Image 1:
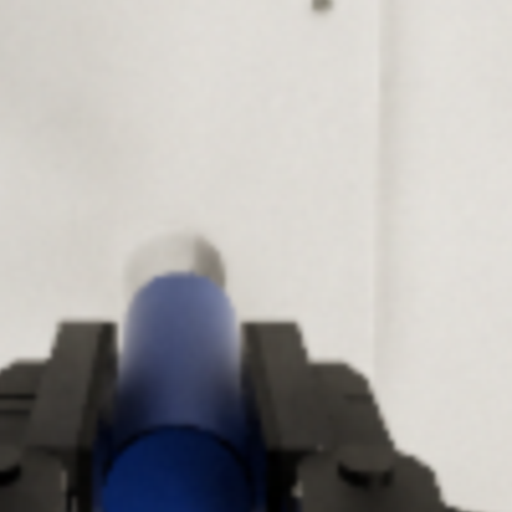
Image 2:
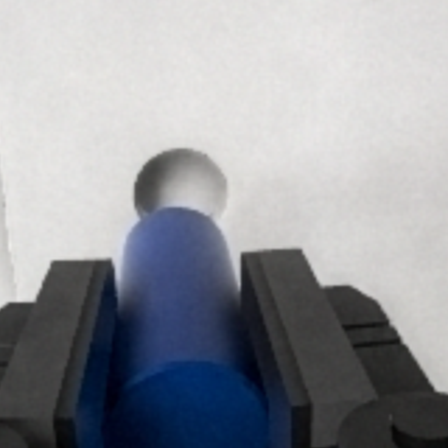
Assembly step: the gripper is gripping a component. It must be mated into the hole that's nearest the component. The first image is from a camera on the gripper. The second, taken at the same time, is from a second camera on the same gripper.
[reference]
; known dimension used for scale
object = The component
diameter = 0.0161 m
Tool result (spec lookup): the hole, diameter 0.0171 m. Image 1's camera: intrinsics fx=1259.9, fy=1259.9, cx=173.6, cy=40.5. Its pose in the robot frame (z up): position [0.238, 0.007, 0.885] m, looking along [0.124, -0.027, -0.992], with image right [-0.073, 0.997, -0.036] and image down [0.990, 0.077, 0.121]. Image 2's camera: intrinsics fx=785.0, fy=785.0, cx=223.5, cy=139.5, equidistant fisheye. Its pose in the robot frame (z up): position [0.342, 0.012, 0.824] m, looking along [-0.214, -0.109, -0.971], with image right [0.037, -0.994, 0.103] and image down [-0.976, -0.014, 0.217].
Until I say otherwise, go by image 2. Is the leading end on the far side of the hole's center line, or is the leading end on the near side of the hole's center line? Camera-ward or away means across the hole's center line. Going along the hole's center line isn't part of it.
far side

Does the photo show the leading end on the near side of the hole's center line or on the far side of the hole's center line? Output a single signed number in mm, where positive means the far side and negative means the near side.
+1.5

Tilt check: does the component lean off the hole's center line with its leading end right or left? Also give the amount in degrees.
right, 1.2°

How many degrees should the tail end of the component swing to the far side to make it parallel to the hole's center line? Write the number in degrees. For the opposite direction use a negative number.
+1.2
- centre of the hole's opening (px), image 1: (171, 278)
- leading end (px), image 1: (180, 325)
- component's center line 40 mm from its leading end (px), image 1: (177, 457)
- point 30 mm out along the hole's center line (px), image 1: (163, 345)
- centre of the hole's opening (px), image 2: (181, 195)
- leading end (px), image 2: (175, 257)
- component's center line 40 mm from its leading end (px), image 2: (184, 389)
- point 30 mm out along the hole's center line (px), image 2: (191, 253)
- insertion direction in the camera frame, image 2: [-0.10, -0.22, 0.97]
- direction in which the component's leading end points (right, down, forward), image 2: [-0.08, -0.20, 0.98]
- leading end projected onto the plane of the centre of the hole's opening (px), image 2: (169, 204)
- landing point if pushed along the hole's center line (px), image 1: (185, 269)
